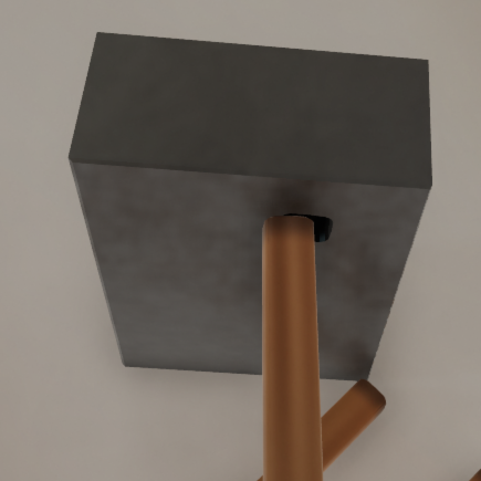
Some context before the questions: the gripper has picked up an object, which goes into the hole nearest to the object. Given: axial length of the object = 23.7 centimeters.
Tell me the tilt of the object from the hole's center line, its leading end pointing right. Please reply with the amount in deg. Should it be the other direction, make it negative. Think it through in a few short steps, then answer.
Leading end at [287, 225]
20 mm back along its center line: [290, 351]
If it were straight, that would be at [278, 349]
The difference has a component of 11.2 px right
At about 7.16 px/mm, that's 11.2 / 7.16 = 1.6 mm
Its back end leans asin(1.6 / 20) = 5° that way, so its leading end points left
Answer: -5

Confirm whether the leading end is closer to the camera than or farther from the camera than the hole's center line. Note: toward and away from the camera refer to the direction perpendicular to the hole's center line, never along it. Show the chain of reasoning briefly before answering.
Leading end at [287, 225], hole at [305, 228]
Gap along the axis ≈ 2.2 mm
Pushed straight in, it lands at [288, 212]
Its miss has a component of 14.4 px closer to the camera
Scale that way ≈ 3.27 px/mm
Offset = 14.4 / 3.27 = 4.4 mm
Answer: Closer

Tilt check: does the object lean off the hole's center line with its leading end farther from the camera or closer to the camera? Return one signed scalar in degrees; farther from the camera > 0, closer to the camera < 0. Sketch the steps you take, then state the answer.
If it were straight, the object would be seen about 60° from end-on
It's seen about 62° from end-on
Its back end leans 62 - 60 = 2° farther from the camera, so its leading end points closer to the camera
Answer: -2
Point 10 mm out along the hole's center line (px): [302, 285]
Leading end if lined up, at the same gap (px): [304, 240]
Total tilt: 5°
